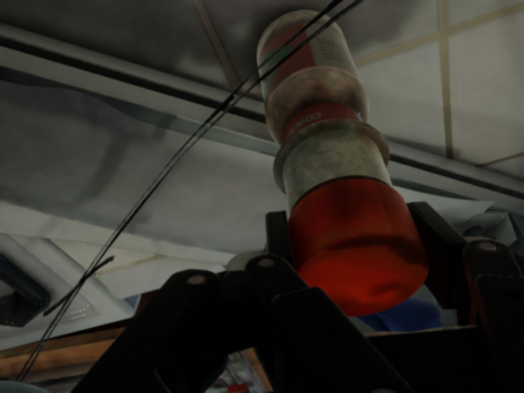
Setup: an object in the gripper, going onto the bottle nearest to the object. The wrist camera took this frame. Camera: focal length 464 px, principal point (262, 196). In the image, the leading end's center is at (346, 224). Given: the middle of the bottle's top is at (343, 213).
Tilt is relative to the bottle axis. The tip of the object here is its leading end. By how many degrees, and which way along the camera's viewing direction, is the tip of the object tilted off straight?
4° away from the camera
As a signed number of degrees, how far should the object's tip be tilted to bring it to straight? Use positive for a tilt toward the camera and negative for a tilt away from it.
+4°
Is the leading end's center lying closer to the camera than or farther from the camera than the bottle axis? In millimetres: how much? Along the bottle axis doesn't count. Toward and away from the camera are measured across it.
3.5 mm farther
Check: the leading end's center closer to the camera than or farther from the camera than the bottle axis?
Farther
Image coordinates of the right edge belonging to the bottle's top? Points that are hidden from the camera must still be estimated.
(397, 199)
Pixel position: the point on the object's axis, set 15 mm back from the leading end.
(355, 257)
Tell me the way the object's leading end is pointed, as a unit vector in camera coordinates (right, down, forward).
[-0.06, -0.68, 0.73]
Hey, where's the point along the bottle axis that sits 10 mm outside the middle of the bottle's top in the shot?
(349, 236)
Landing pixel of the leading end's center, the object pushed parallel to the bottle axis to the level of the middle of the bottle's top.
(345, 219)
